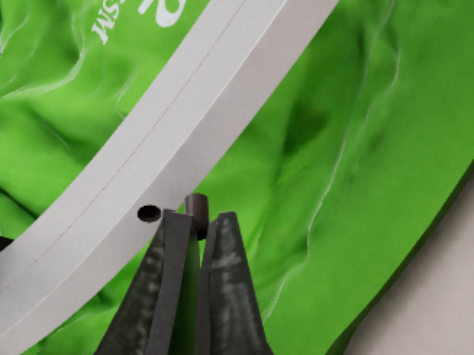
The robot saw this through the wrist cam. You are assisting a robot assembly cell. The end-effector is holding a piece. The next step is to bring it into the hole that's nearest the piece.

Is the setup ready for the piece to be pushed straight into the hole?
Not yet. Tilt the piece's tail end 13° towards the camera, pivoting on its leading end. Shift the piece 8.4 mm left and 6.4 mm away from the camera. Then guide it straight in.
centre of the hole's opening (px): x=149, y=213
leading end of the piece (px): x=196, y=199
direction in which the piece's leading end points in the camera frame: [-0.06, -0.85, 0.53]
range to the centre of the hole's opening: 15.3 cm
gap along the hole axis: 4.0 mm
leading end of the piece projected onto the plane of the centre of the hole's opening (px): x=194, y=184
